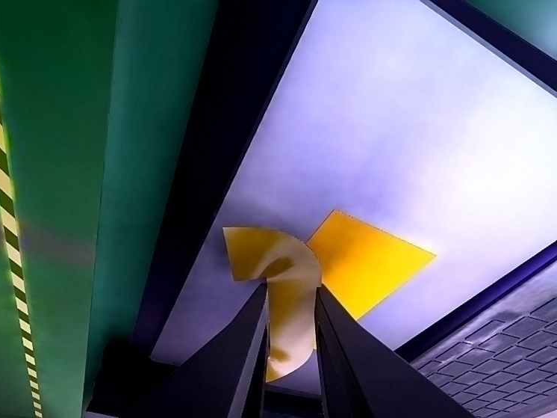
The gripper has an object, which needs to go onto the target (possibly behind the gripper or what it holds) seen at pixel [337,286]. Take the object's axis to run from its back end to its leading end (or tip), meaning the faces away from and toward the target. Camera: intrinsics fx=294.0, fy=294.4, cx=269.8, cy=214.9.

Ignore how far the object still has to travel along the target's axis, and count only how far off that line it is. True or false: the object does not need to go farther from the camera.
True
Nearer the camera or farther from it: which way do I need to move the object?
Nearer the camera.
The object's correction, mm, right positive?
24.7 mm
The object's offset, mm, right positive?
-24.7 mm
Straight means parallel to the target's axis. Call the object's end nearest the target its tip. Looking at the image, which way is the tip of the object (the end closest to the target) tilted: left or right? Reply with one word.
left
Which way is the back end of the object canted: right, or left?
It's canted right.
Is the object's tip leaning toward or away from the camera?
It's leaning toward the camera.
